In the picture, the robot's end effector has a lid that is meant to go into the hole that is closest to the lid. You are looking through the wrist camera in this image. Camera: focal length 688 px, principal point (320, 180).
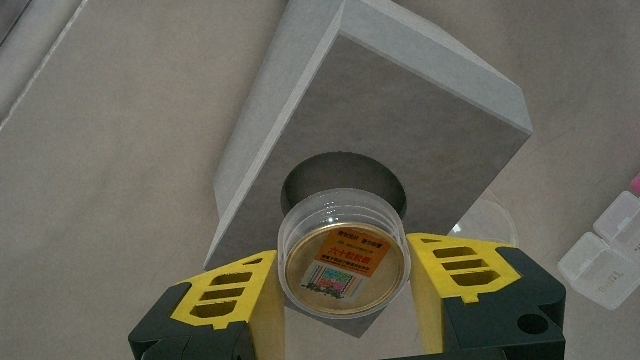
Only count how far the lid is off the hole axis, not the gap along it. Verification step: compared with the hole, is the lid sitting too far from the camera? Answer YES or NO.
NO

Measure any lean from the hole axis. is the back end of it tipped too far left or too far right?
right

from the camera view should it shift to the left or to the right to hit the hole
to the left

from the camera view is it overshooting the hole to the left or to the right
to the right

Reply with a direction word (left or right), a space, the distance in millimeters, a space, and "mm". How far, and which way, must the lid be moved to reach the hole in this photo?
left 0.9 mm

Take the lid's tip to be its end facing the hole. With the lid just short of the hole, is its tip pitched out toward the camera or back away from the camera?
Back away from the camera
